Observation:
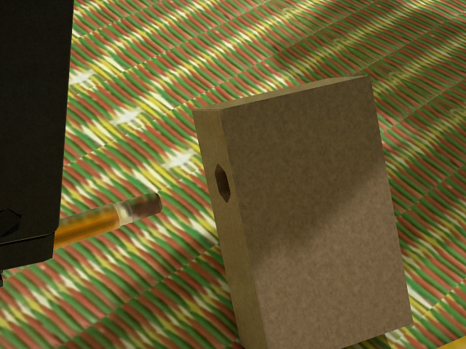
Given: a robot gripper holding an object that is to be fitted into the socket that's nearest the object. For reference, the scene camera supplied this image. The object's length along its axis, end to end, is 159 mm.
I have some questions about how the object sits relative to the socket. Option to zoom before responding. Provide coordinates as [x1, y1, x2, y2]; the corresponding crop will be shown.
[20, 70, 270, 320]
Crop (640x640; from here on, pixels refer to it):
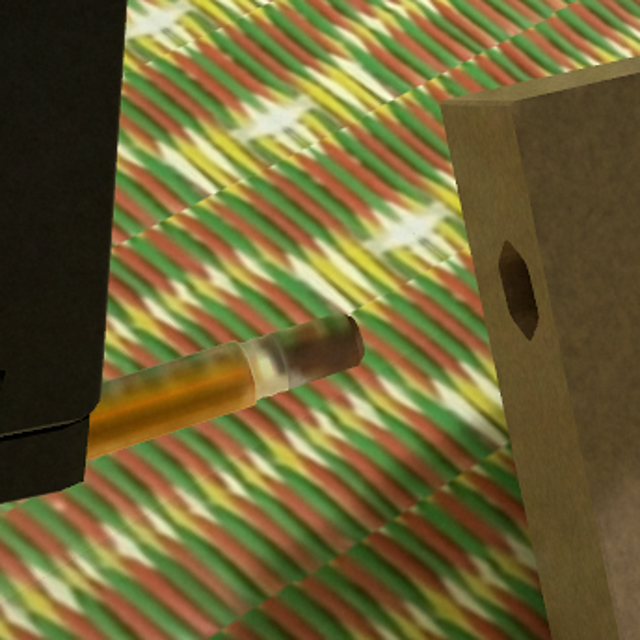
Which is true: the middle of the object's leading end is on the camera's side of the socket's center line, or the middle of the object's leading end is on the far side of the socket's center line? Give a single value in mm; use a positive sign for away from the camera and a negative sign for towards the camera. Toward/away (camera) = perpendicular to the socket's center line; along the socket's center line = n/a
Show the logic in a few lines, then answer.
Leading end at (356, 336), socket at (518, 290)
Gap along the axis ≈ 23.3 mm
Pushed straight in, it lands at (536, 289)
Its miss has a component of 17.9 px towards the camera
Scale that way ≈ 2.37 px/mm
Offset = 17.9 / 2.37 = 7.6 mm
Answer: -7.6
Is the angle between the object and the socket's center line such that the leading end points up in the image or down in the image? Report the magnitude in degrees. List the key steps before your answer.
Leading end at (356, 336)
20 mm back along its center line: (196, 388)
If it were straight, that would be at (193, 379)
The difference has a component of 9.6 px down in the image
At about 8.59 px/mm, that's 9.6 / 8.59 = 1.1 mm
Its tail end leans asin(1.1 / 20) = 3° that way, so its leading end points up in the image
Answer: 3 degrees up
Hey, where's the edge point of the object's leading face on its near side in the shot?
(363, 334)
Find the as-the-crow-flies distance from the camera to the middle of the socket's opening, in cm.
25.7 cm
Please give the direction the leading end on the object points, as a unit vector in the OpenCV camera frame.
[0.90, -0.29, 0.33]
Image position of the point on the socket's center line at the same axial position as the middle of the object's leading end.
(343, 336)
